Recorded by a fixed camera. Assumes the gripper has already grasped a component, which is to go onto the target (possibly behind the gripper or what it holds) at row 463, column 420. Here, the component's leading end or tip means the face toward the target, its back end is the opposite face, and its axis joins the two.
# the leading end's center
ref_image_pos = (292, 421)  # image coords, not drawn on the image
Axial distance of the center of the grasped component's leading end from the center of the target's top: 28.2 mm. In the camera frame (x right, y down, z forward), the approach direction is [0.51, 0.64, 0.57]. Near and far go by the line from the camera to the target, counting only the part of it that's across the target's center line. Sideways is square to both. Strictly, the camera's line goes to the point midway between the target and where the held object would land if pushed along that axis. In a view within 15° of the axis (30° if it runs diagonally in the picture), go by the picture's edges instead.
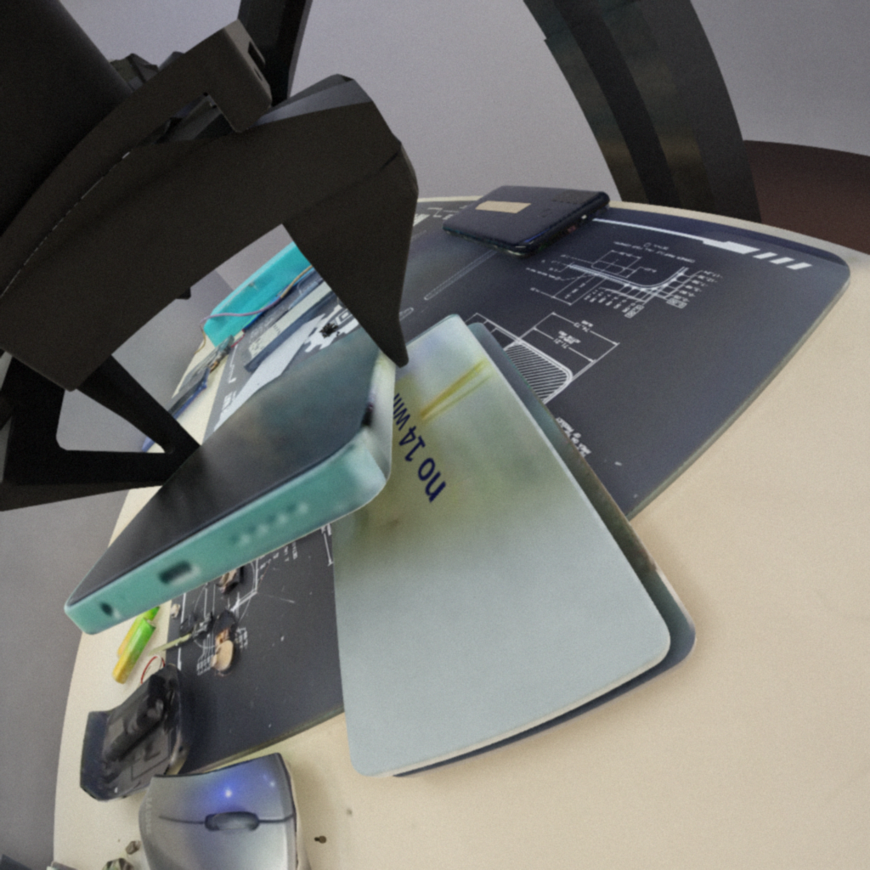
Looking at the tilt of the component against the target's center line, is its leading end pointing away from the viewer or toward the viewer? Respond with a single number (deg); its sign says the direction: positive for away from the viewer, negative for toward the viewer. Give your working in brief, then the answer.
If it were straight, the component would be seen about 69° from end-on
It's seen about 80° from end-on
Its back end leans 80 - 69 = 11° away from the viewer, so its leading end points toward the viewer
Answer: -11
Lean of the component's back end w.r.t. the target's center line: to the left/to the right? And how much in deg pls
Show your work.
Leading end at (292, 421)
10 mm back along its center line: (275, 396)
If it were straight, that would be at (271, 401)
The difference has a component of 6.0 px to the right
At about 3.09 px/mm, that's 6.0 / 3.09 = 1.9 mm
Its back end leans asin(1.9 / 10) = 11° that way, so its leading end points to the left
Answer: right, 11 degrees
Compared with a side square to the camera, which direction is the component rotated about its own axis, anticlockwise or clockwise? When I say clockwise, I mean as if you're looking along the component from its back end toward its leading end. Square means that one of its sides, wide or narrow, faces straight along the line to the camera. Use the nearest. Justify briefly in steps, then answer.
Across its leading end, its midline runs from (206, 472) to (399, 362)
Square to the camera, that would run from (195, 489) to (391, 357)
So it's rolled about 23° clockwise
Answer: clockwise
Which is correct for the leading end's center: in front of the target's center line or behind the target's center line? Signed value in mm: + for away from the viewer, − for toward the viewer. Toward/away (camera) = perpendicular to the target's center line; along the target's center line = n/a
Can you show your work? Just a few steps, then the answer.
Leading end at (292, 421), target at (420, 463)
Gap along the axis ≈ 28.2 mm
Pushed straight on, it lands at (345, 472)
Its miss has a component of 46.4 px away from the viewer
Scale that way ≈ 1.65 px/mm
Offset = 46.4 / 1.65 = 28.1 mm
Answer: +28.1
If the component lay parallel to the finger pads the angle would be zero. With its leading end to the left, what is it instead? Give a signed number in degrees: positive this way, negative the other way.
0
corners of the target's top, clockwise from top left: (328, 396), (455, 310), (681, 646), (348, 779)
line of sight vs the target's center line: 53 degrees
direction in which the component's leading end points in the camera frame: [0.45, 0.81, 0.37]
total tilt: 16 degrees
